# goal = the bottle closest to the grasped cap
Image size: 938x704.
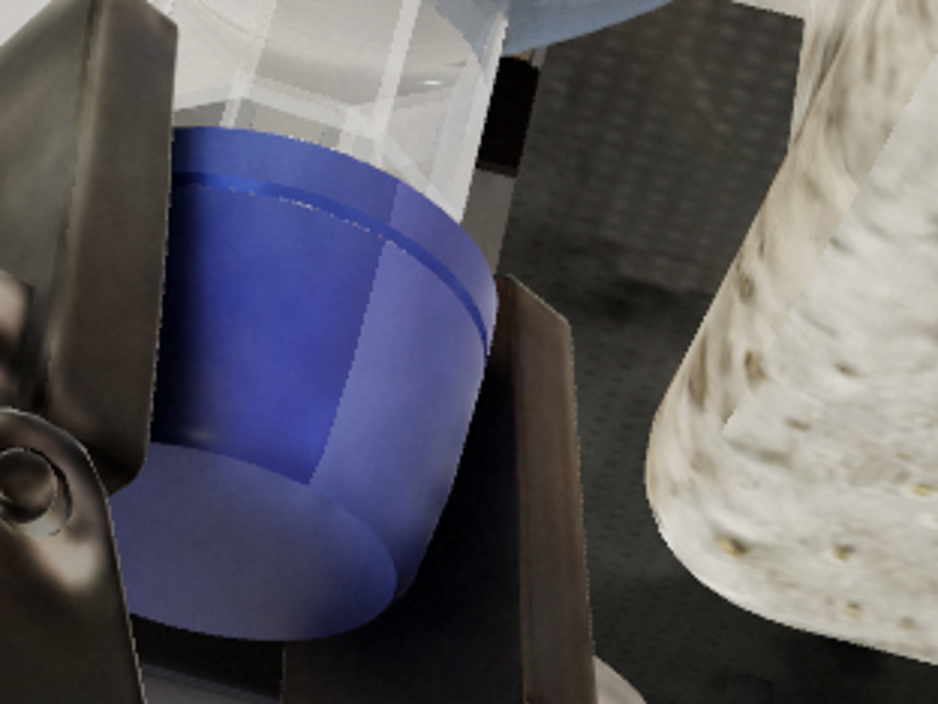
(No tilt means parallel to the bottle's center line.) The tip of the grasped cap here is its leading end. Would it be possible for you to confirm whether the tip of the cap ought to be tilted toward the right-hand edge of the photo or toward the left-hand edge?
It ought to be tilted toward the right-hand edge.

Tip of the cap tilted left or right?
Left

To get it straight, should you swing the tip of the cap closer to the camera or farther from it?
closer

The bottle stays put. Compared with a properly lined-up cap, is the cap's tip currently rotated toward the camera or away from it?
The tip is rotated 2.8° away from the camera.

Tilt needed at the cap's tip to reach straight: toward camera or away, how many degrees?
Toward, 2.8°

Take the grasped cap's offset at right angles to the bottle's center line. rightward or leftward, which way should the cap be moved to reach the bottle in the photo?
leftward
